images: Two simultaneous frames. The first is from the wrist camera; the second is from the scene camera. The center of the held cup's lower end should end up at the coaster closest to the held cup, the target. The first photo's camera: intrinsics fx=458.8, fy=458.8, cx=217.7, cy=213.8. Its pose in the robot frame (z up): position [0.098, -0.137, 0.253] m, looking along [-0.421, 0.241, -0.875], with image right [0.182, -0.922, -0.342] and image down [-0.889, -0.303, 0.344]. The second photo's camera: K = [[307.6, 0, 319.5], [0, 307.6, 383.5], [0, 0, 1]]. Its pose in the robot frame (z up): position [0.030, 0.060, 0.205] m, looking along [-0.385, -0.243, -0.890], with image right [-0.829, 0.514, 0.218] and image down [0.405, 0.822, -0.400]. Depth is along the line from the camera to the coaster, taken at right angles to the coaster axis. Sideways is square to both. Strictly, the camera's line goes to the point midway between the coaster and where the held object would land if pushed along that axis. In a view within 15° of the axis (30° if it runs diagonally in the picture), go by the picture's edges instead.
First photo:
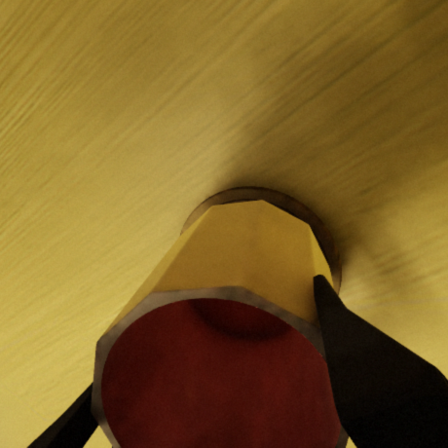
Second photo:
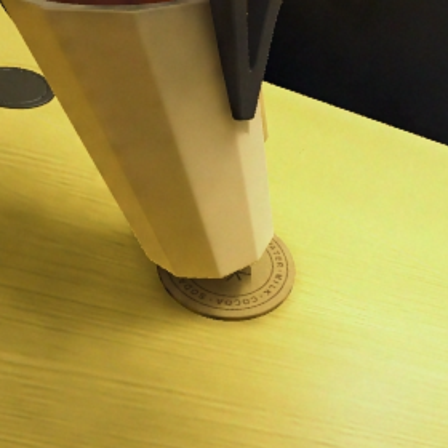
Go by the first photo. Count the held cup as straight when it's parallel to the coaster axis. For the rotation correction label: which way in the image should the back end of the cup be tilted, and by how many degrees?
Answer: Left, 7°
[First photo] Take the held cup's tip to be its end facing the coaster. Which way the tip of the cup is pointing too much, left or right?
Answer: It points too much to the left.
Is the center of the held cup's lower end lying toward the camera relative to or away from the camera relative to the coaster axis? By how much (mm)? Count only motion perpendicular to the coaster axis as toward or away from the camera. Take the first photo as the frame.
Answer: 10.9 mm toward
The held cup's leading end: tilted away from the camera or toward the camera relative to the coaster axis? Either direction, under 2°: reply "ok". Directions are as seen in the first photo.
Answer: Away
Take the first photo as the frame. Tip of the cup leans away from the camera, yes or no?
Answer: Yes
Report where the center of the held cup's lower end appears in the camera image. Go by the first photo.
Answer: (248, 273)
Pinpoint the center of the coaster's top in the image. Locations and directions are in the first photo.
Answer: (253, 269)
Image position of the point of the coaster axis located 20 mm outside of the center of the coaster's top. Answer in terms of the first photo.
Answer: (243, 286)
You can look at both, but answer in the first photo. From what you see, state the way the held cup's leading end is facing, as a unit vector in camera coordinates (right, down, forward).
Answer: [0.16, -0.28, 0.95]
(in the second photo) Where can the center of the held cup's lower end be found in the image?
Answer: (211, 236)
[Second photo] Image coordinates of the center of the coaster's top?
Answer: (229, 261)
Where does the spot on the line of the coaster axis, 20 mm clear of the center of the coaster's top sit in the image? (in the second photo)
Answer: (228, 239)
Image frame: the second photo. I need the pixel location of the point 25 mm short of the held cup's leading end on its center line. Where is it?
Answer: (198, 197)
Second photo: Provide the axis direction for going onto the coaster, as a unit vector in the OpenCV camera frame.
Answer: [-0.22, 0.40, 0.89]
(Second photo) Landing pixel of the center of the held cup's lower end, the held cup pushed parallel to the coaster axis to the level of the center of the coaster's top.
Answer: (214, 263)
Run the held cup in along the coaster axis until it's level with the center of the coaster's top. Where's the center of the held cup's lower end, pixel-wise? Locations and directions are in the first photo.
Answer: (260, 254)
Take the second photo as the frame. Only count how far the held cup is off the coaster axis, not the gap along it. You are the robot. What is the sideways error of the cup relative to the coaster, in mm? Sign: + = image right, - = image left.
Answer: -10.7 mm
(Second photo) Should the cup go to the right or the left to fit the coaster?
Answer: It should go to the right.
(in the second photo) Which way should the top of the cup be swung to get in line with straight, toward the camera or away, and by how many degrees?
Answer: Toward the camera, 6°
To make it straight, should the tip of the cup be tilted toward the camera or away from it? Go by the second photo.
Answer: The tip should be tilted 6° away from the camera.
